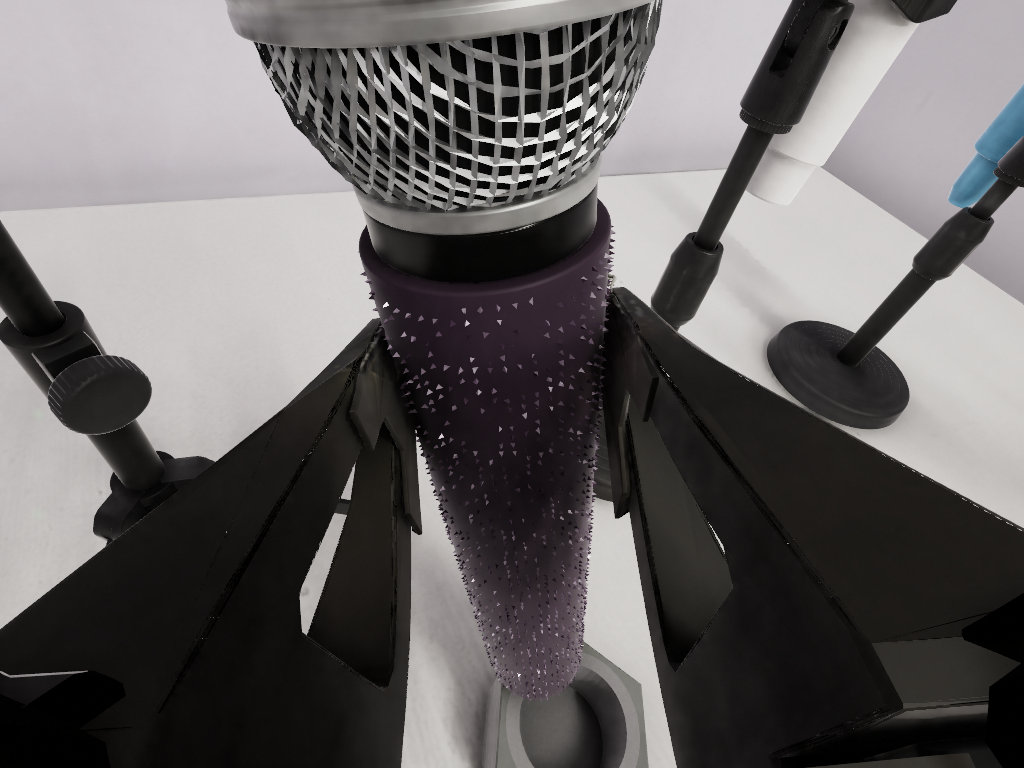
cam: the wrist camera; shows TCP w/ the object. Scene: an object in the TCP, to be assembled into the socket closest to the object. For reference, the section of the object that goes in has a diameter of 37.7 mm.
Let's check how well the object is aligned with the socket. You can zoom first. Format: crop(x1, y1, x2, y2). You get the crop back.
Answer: crop(390, 358, 800, 768)
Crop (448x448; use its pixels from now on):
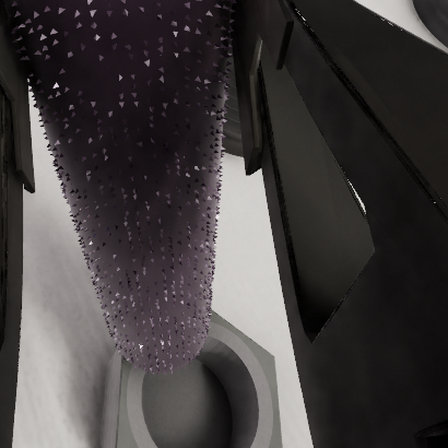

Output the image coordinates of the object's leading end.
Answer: (159, 320)

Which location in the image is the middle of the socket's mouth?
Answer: (200, 399)

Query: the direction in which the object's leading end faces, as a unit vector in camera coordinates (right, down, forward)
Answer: [0.08, 0.72, 0.69]

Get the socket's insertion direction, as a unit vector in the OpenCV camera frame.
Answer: [-0.16, 0.66, 0.73]

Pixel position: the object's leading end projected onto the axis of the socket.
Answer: (206, 395)

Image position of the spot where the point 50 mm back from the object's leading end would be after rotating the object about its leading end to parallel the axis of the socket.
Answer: (192, 272)

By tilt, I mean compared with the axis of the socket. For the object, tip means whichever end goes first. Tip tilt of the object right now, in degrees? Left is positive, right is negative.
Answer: -14°

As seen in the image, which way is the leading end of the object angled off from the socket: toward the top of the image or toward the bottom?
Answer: bottom

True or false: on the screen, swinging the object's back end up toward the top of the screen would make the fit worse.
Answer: True

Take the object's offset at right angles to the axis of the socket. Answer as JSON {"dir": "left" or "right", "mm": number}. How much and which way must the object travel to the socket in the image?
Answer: {"dir": "right", "mm": 15.6}

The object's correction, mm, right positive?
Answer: 15.6 mm

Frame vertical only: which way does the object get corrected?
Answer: Toward the bottom

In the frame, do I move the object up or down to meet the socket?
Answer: down
